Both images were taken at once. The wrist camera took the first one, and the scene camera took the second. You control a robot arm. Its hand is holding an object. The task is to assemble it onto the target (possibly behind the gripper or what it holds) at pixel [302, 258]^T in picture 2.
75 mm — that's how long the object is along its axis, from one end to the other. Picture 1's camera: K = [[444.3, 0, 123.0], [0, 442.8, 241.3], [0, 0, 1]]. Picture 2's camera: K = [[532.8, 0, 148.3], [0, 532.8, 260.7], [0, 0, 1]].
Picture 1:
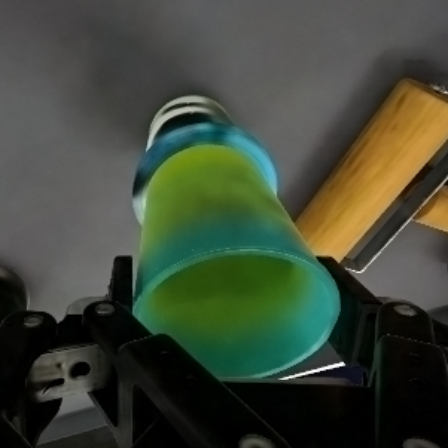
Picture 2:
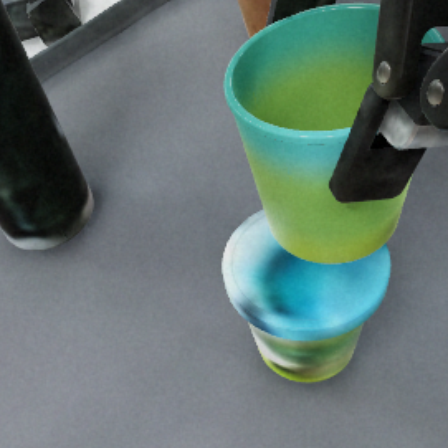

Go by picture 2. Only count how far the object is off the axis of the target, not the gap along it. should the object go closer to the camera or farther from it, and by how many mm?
closer to the camera, 9 mm
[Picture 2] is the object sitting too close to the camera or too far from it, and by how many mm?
too far from the camera, 9 mm
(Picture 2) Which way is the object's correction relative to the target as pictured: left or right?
Left
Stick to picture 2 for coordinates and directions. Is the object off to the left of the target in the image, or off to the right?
It's off to the right.
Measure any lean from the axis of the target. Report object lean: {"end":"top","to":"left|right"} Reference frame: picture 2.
{"end":"top","to":"left"}
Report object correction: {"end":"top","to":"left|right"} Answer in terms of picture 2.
{"end":"top","to":"right"}
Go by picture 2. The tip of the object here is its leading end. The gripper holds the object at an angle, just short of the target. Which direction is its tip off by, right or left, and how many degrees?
Right, 2 degrees
